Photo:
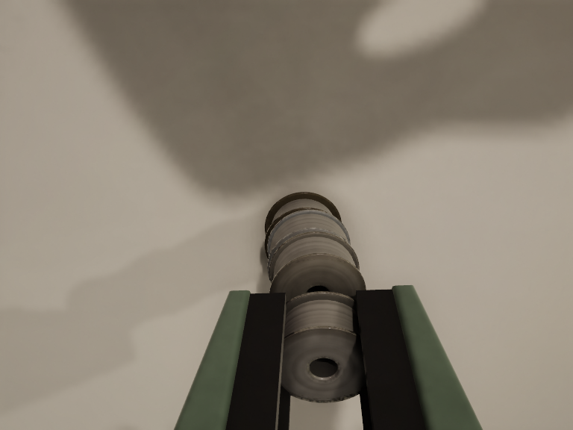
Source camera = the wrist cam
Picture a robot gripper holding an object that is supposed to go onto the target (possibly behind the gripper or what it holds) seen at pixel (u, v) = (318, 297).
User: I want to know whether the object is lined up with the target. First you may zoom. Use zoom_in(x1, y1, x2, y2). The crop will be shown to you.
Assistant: zoom_in(210, 200, 400, 390)
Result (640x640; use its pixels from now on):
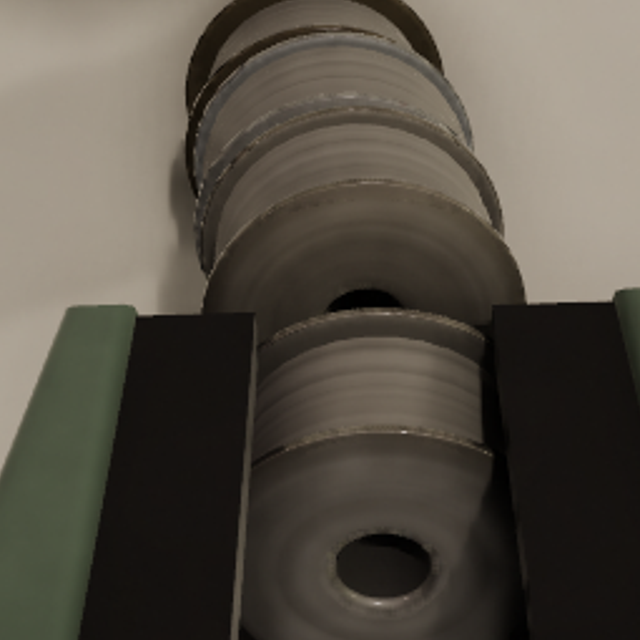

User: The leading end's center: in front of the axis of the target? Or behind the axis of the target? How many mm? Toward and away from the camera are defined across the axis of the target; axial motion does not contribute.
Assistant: 3.9 mm behind

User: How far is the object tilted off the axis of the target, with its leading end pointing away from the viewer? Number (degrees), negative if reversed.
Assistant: -6

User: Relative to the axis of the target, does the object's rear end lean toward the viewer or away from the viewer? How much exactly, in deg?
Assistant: 6° away

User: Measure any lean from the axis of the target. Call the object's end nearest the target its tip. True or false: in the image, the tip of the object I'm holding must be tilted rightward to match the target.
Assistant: False

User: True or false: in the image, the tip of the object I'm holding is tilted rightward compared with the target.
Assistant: True
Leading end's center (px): [378, 429]
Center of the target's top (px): [365, 329]
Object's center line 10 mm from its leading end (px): [382, 549]
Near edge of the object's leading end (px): [358, 300]
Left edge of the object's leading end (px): [211, 443]
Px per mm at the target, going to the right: 15.0
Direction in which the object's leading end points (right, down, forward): [0.03, -0.54, 0.84]
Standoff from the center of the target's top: 5.7 mm
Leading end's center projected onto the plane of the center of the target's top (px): [370, 376]
